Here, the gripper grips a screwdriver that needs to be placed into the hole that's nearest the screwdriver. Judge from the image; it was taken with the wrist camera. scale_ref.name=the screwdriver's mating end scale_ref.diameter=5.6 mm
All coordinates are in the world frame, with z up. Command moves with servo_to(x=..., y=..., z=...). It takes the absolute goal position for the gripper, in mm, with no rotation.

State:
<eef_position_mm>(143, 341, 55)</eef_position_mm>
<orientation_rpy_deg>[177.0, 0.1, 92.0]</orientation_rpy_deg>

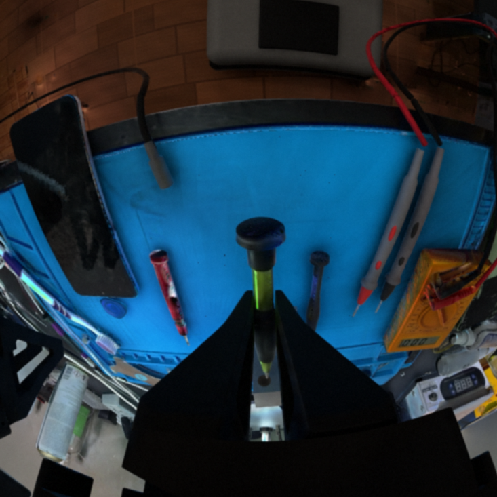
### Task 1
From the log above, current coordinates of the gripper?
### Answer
(143, 341, 55)
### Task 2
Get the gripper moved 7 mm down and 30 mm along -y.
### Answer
servo_to(x=143, y=311, z=48)
